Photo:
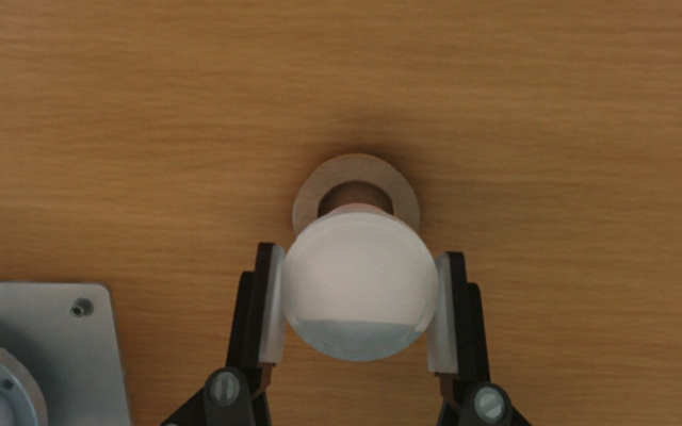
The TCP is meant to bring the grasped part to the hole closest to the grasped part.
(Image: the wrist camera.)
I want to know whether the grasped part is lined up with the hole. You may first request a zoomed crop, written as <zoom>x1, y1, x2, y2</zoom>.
<zoom>270, 120, 470, 320</zoom>
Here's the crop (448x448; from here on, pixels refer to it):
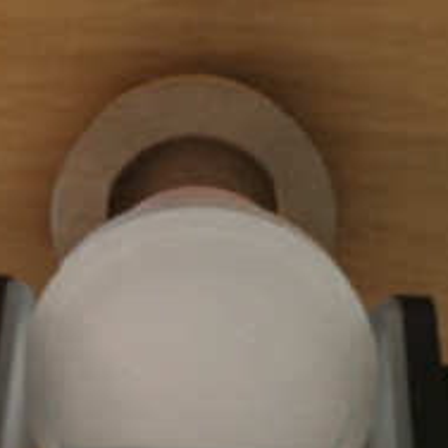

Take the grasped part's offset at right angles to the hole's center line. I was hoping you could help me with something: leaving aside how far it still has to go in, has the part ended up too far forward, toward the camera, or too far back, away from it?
back

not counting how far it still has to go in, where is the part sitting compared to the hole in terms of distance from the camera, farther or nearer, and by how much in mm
farther, 4.4 mm

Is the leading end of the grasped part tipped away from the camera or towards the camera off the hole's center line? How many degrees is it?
Away, 1°

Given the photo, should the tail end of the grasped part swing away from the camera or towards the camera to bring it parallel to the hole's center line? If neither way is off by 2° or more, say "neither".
neither
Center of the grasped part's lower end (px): (196, 285)
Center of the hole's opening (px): (193, 226)
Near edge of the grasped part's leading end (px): (191, 186)
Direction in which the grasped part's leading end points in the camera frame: [0.04, -0.21, 0.98]

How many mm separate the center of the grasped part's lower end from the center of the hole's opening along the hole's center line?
Can't tell exactly when looking along the axis: about 28 to 49 mm. A side view would help.
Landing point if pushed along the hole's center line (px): (194, 242)
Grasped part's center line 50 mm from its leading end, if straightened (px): (201, 390)
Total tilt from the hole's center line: 2°
